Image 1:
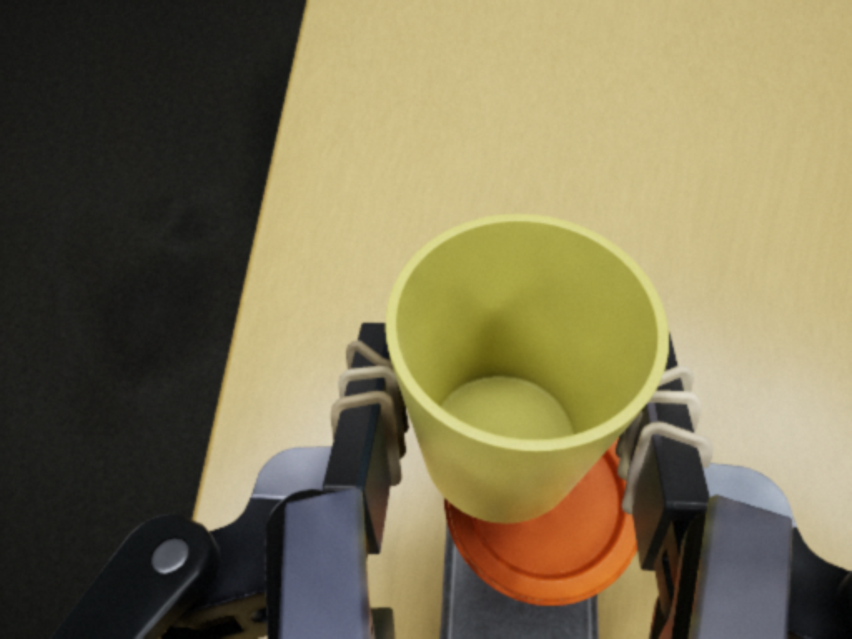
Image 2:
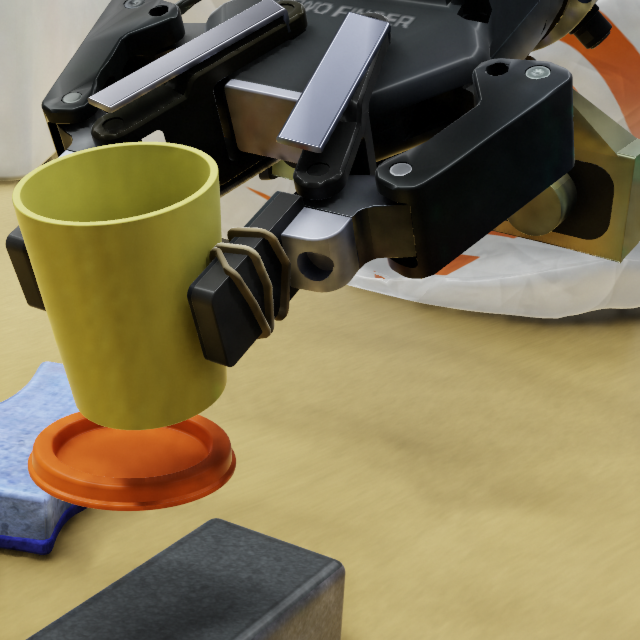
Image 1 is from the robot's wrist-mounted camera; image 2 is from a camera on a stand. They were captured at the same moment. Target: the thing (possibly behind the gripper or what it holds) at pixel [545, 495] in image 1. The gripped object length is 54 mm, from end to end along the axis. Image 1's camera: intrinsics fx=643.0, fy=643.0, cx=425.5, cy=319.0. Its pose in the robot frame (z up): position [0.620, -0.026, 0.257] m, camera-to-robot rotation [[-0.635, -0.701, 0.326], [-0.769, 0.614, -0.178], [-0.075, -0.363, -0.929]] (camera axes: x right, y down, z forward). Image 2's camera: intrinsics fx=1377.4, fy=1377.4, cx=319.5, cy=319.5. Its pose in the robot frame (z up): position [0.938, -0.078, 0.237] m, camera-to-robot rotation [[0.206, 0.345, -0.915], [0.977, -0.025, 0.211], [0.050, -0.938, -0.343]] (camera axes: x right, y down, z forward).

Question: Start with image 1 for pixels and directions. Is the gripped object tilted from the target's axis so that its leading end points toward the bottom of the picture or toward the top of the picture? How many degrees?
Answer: down, 12 degrees
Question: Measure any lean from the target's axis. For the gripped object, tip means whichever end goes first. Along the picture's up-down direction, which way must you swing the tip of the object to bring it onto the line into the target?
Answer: Upward
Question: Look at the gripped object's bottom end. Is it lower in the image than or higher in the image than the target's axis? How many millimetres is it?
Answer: higher, 9.1 mm
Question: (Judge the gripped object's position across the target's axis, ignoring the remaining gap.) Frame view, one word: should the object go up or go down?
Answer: down
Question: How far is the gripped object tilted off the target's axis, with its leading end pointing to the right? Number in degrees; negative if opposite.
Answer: -3
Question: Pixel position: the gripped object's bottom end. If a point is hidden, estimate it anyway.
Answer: (501, 445)
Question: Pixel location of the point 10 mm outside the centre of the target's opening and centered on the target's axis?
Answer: (549, 490)
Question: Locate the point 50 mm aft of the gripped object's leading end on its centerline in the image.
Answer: (522, 330)
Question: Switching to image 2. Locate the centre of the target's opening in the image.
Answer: (132, 442)
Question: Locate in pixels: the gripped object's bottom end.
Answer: (151, 389)
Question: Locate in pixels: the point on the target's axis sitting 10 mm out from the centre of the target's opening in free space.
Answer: (132, 405)
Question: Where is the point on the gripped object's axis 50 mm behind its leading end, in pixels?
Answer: (118, 196)
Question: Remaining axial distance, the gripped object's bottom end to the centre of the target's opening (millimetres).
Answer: 20.5 mm
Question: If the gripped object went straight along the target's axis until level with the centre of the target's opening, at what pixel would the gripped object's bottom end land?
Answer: (150, 467)
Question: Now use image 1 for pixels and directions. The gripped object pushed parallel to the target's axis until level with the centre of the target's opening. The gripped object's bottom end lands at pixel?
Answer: (498, 459)
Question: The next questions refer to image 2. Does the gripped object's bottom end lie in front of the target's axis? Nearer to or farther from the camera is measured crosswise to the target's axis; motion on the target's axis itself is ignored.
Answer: yes
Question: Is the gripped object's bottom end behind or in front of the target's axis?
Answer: in front
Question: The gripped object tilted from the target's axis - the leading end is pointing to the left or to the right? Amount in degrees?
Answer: right, 9 degrees
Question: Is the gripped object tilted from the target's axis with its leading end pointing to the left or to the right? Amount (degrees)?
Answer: right, 9 degrees
